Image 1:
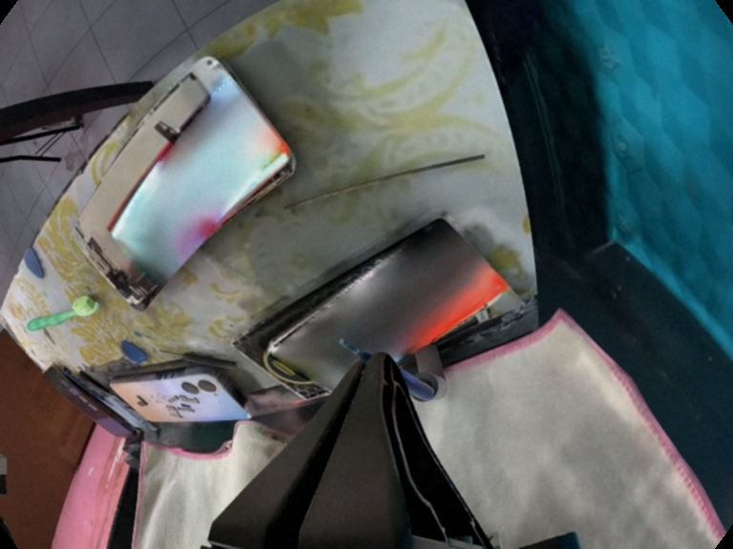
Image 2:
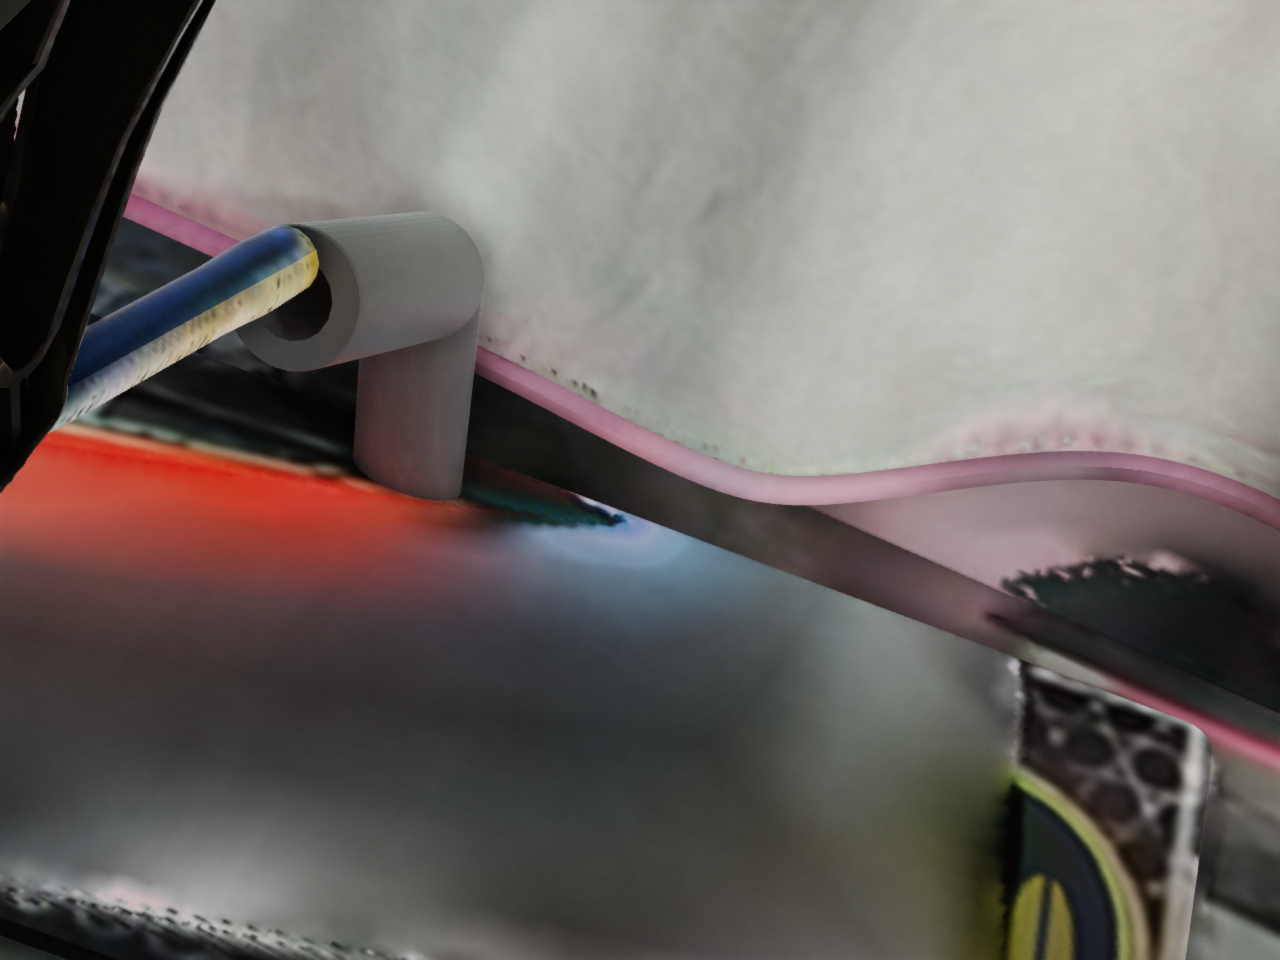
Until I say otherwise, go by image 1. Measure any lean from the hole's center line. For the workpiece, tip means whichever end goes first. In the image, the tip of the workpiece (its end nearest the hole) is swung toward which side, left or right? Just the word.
right
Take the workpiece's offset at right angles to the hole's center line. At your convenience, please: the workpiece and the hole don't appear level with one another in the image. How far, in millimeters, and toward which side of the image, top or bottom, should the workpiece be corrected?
Toward the top, 4 mm
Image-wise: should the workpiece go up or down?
Up
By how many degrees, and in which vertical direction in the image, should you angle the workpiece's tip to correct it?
10° up
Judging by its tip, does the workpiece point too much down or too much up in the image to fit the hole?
down
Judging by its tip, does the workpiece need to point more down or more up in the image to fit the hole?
up
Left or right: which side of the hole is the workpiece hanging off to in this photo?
right
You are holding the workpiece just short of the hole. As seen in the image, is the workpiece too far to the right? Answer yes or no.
Yes
